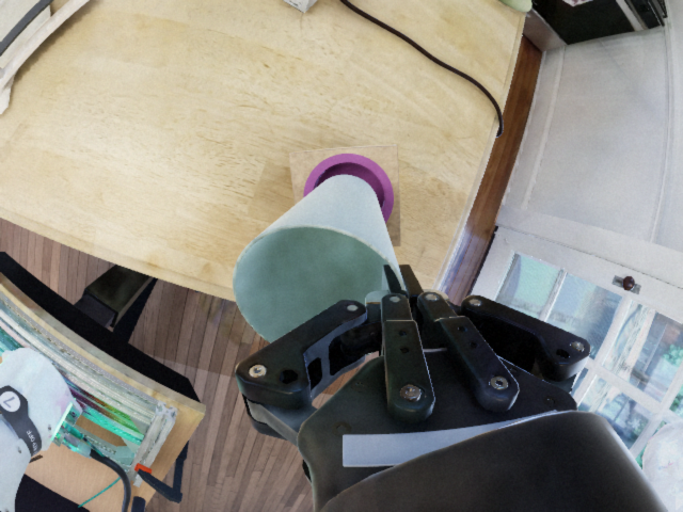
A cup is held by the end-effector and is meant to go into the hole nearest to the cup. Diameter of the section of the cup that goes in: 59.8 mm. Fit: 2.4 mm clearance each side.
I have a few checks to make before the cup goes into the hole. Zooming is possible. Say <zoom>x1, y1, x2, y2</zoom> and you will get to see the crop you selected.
<zoom>190, 80, 450, 340</zoom>
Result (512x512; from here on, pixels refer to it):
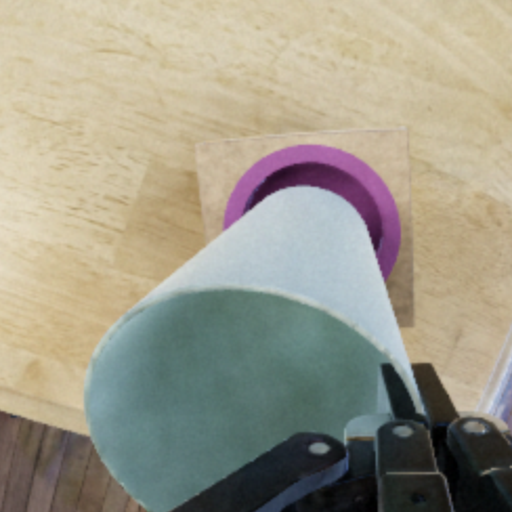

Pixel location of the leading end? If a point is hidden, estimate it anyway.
(306, 246)

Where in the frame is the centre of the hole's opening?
(310, 233)

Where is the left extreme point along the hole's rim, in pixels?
(240, 232)

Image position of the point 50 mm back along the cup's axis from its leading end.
(290, 299)

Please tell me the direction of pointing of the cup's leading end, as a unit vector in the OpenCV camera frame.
[0.13, -0.53, 0.84]

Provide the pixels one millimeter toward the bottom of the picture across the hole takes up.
2.2

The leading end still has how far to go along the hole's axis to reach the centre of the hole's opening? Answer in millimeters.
Hard to tell from nearly end-on: probably 4 to 32 mm. A side view would help.

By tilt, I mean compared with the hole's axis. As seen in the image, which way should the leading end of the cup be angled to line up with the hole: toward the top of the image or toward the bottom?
bottom

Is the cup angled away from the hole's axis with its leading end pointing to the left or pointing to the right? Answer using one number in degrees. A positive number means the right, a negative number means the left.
1

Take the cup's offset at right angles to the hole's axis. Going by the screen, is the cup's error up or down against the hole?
The error is down on the screen.

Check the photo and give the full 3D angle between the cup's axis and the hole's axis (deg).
9 deg
